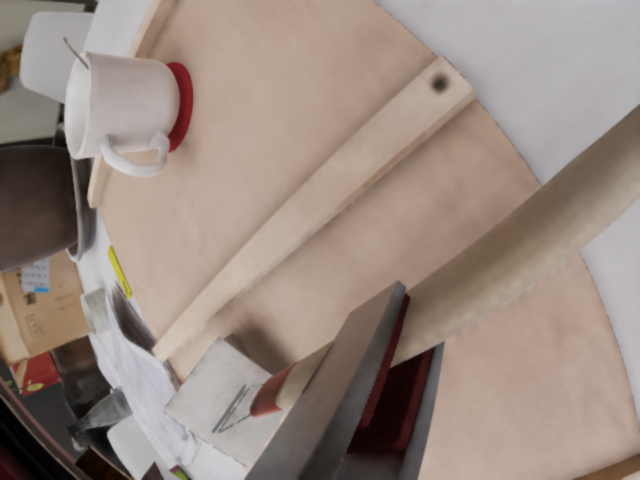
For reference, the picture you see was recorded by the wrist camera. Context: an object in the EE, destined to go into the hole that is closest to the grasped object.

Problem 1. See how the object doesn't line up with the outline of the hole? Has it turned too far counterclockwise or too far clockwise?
clockwise
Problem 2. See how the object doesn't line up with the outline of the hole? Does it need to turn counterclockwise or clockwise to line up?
counterclockwise
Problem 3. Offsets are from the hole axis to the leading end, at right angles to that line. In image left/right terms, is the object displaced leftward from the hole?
No
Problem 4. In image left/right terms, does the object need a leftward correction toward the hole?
Yes
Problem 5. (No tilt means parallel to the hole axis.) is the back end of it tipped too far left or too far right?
right
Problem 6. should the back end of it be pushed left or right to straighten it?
left
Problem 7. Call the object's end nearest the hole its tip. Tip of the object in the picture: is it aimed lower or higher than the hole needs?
lower
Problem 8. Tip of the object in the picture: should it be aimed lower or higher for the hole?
higher
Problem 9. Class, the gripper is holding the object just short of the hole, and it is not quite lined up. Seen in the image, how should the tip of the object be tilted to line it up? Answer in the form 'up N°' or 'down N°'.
up 12°
